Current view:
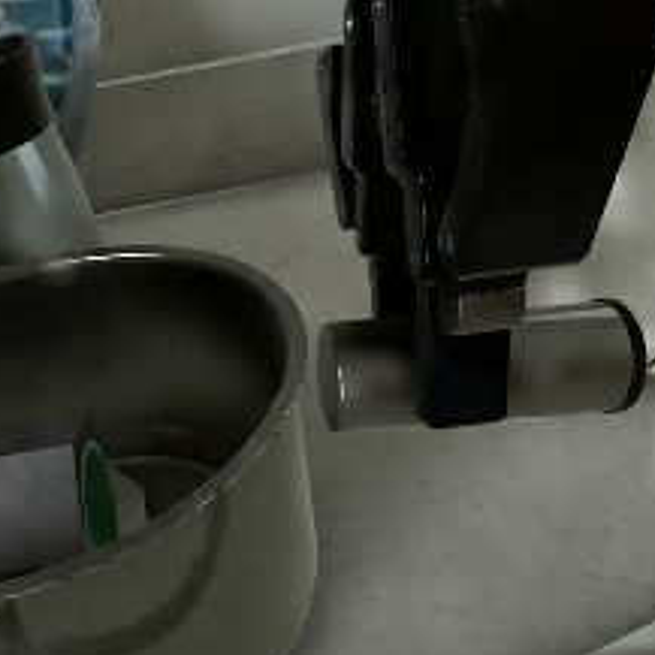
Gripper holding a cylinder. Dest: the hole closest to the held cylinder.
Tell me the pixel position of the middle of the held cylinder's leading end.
(326, 377)

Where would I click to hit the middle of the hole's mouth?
(101, 508)

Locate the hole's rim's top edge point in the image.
(92, 447)

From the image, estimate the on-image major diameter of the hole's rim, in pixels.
125

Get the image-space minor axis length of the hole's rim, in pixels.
28

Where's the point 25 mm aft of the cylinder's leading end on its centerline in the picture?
(414, 371)

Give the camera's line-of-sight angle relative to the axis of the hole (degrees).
77

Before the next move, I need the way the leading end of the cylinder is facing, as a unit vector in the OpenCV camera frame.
[-1.00, 0.08, -0.02]

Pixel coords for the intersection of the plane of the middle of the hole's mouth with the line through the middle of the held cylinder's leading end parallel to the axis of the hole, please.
(83, 421)

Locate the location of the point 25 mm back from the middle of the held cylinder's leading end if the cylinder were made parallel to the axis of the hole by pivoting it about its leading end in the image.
(414, 362)

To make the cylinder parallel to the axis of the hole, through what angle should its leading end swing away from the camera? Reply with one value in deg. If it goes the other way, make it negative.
+4

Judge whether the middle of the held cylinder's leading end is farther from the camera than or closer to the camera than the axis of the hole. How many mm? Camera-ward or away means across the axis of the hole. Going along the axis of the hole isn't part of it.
Hard to tell from this view: probably between 11.0 mm closer and 4.0 mm farther. A closer look or another angle would help.

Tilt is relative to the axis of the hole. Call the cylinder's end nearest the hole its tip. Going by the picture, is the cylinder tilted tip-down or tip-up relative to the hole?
tip-up

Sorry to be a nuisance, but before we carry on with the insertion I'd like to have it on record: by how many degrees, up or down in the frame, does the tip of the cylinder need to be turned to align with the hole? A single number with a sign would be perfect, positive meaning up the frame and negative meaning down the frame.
-5°
